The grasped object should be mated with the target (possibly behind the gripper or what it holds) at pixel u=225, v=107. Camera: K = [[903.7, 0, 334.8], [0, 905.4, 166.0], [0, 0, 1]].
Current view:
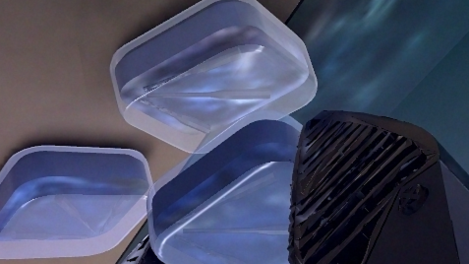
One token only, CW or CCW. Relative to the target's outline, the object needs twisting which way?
CW
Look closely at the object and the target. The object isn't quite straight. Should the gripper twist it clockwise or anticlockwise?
clockwise
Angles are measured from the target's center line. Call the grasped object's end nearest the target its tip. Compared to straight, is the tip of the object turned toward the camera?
No
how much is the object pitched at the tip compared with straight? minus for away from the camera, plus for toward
-17.8°
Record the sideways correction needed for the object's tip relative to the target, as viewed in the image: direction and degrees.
Left, 4.5°
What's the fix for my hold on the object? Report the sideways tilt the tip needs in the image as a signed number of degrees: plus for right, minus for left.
-4.5°
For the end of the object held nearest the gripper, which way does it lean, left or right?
left
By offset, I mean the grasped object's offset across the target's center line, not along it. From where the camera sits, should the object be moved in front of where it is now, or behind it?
behind
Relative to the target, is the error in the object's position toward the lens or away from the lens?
Toward the lens
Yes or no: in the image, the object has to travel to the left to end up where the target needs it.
Yes
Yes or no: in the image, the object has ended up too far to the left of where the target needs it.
No
